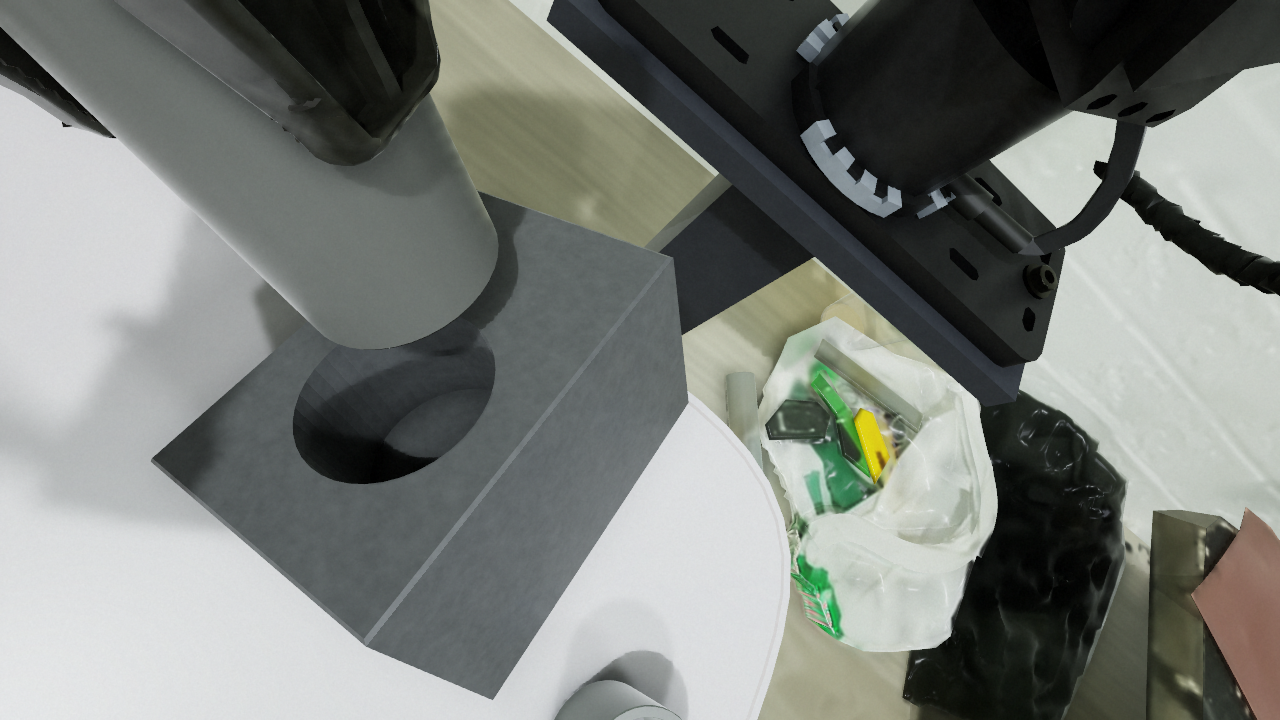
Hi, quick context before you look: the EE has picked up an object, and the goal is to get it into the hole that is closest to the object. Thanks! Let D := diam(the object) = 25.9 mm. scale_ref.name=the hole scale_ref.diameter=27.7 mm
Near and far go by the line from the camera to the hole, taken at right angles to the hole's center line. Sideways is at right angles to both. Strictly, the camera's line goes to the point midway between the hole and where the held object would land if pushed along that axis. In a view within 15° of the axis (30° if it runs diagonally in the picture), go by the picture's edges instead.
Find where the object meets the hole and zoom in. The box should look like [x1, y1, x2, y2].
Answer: [90, 90, 680, 680]
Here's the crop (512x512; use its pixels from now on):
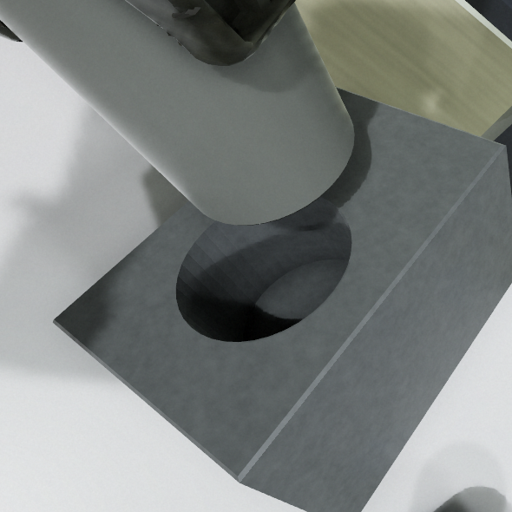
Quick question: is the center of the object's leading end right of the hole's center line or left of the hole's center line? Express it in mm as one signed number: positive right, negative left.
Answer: 9.8
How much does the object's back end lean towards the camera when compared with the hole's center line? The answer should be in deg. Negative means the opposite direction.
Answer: 3
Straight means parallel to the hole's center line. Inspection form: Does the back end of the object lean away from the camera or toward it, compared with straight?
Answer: The back end leans 3° toward the camera.
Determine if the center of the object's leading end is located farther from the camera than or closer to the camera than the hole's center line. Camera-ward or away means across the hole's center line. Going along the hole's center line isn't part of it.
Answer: farther
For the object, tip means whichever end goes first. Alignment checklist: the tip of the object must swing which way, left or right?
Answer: left
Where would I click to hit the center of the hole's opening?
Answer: [264, 259]
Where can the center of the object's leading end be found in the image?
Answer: [272, 154]
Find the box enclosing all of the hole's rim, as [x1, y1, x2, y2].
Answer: [175, 192, 351, 341]
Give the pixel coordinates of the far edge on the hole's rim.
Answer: [232, 209]
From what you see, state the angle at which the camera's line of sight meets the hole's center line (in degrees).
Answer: 44
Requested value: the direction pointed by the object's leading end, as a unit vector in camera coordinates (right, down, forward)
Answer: [0.14, 0.53, 0.84]
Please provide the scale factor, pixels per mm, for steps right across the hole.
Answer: 6.8
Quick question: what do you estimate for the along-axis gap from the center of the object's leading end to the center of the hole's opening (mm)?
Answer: 11.0
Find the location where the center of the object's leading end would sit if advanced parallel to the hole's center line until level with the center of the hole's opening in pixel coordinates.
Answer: [301, 201]
